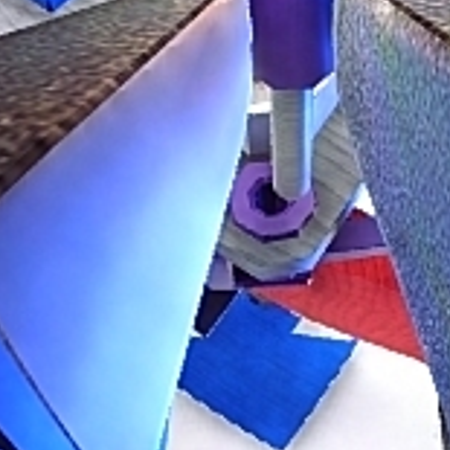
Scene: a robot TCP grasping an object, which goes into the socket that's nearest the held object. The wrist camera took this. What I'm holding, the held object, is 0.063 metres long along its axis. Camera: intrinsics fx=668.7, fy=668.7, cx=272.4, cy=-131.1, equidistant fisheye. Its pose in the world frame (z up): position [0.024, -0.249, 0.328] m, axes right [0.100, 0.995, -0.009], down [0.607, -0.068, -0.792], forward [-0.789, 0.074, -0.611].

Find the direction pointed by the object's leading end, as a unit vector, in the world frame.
[0.09, 0.00, -1.00]
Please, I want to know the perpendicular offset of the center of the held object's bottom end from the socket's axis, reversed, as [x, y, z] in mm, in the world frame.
[-4.0, -3.5, 0.0]
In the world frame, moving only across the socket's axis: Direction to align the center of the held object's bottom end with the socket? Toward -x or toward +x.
-x
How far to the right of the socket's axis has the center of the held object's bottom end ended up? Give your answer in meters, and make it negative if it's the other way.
0.0039
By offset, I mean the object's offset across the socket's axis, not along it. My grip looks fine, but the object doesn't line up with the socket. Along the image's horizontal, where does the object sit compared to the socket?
To the right of it.
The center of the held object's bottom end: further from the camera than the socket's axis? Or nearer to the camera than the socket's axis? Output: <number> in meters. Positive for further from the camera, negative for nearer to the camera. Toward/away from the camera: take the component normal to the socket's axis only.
-0.0036
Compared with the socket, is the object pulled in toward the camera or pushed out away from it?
Pulled in
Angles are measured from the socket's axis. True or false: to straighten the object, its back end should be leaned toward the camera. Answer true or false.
true
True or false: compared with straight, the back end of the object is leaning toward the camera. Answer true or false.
false
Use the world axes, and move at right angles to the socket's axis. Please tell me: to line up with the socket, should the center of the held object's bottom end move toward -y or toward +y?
-y
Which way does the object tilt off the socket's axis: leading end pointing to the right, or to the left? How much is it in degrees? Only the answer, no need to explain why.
0°
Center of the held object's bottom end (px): (291, 192)
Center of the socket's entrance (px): (272, 196)
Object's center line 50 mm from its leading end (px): (292, 18)
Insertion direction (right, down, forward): [0.01, 0.79, 0.61]
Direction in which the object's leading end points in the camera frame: [0.02, 0.84, 0.54]
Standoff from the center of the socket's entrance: 0.0096 m
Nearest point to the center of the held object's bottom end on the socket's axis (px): (271, 177)
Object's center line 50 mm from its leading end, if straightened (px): (295, 42)
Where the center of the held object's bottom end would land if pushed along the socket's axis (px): (290, 211)
